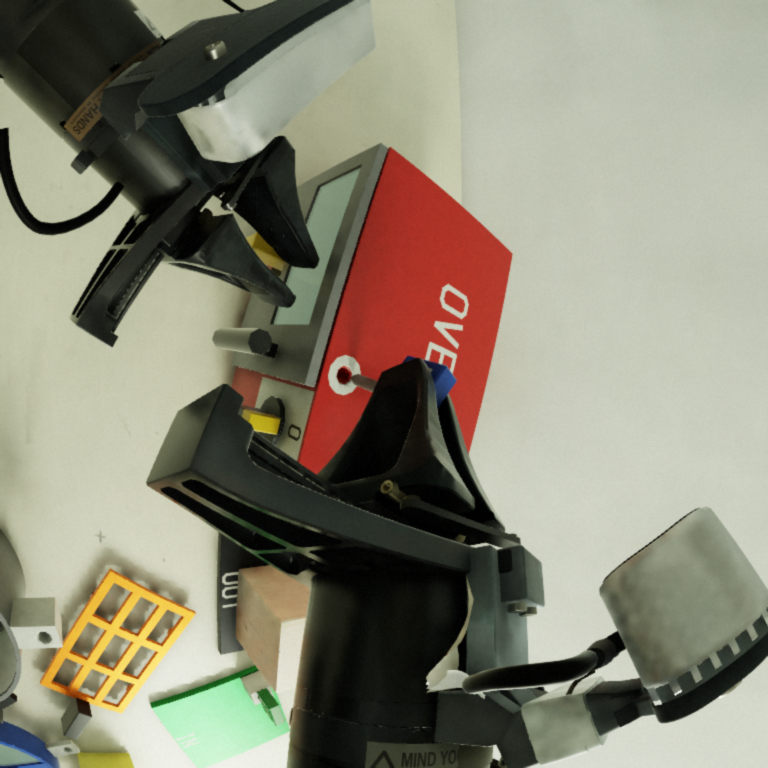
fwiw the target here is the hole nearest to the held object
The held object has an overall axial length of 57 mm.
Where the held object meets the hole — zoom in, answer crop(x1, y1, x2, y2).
crop(310, 320, 410, 420)
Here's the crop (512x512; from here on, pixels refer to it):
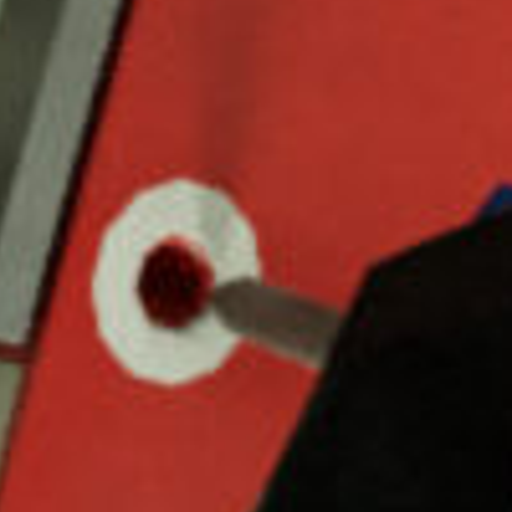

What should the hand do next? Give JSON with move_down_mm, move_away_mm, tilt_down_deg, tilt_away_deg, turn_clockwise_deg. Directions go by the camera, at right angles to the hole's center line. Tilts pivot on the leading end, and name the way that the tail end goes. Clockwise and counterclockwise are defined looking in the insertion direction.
{"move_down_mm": -0.5, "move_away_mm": -3.5, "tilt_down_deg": -6, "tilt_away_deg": 3, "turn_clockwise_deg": 0}

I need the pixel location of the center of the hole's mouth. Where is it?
[178, 282]

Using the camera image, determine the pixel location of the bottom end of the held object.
[216, 295]

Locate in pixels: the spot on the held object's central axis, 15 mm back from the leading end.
[301, 328]

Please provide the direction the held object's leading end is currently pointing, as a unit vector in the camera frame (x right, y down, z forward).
[-0.60, -0.22, 0.77]

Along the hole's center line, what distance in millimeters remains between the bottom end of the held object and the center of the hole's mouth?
2 mm

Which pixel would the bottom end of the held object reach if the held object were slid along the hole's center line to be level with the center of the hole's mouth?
[205, 293]
